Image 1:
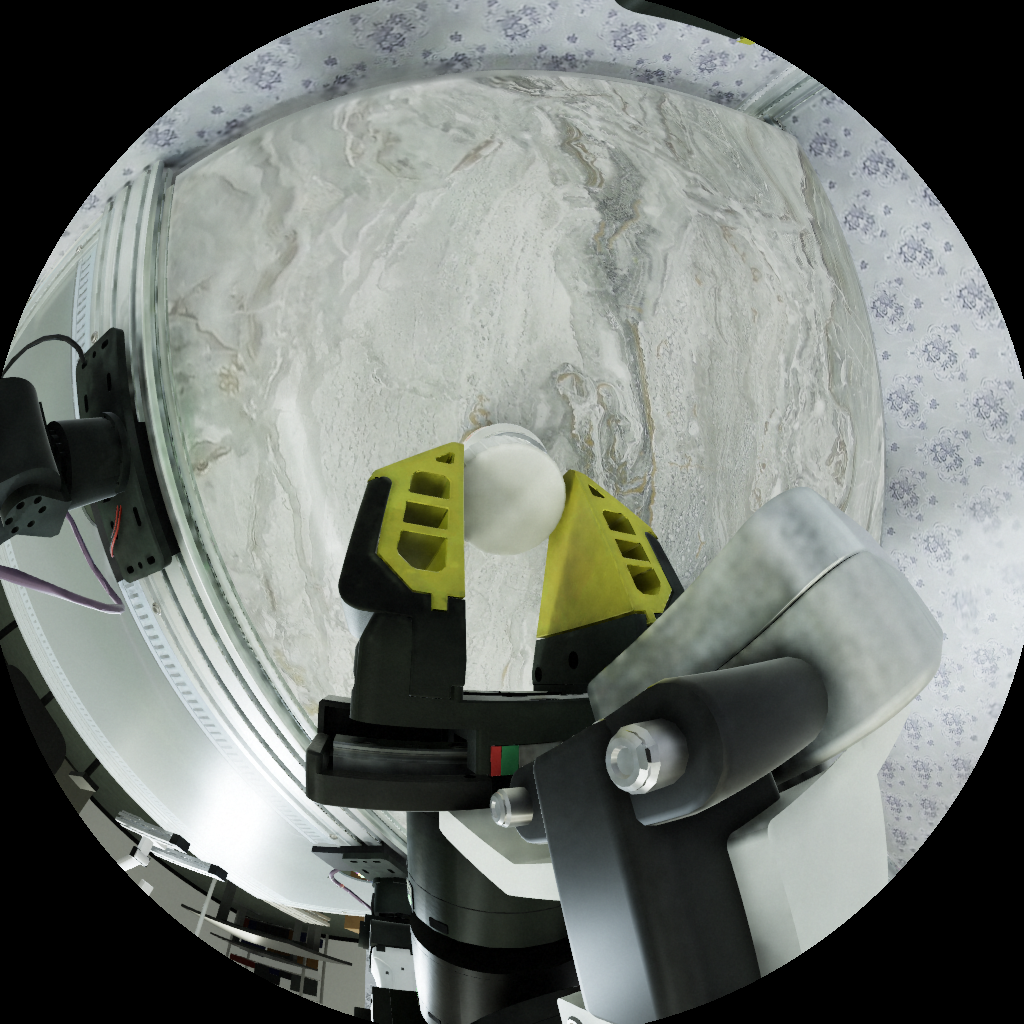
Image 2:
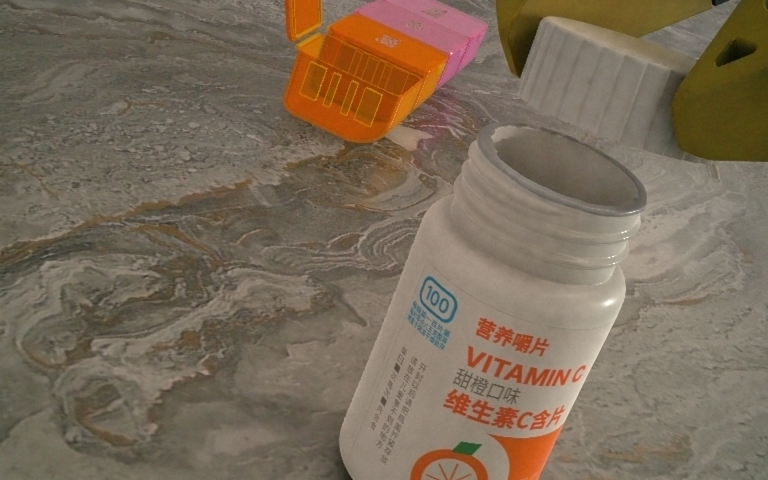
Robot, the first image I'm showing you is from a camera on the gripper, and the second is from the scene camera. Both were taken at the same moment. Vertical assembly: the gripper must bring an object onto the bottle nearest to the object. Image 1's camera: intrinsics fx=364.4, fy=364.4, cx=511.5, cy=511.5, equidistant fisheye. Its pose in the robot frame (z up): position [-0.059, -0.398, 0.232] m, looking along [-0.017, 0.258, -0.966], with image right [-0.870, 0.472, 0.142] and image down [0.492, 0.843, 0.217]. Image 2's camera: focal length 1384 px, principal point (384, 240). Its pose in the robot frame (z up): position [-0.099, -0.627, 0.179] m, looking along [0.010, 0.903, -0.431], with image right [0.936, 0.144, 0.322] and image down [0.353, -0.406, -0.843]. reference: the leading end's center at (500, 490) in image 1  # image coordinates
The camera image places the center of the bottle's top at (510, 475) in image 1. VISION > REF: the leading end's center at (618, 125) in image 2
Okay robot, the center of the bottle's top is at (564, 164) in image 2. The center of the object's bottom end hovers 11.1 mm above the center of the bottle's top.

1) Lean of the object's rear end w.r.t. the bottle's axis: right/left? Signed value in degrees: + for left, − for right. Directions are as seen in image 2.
4.1
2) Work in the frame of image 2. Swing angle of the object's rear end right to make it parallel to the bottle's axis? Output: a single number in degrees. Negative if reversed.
4.1
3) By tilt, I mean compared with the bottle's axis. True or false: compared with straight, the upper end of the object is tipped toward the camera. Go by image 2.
False
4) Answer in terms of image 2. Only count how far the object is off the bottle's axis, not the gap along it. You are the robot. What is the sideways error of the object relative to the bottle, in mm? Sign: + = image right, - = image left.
+6.5 mm
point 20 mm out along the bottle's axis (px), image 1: (518, 482)
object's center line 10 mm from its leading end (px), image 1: (507, 498)
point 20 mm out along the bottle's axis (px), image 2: (604, 72)
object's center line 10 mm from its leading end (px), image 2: (636, 75)
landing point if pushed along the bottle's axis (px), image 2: (596, 175)
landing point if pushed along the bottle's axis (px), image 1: (497, 485)
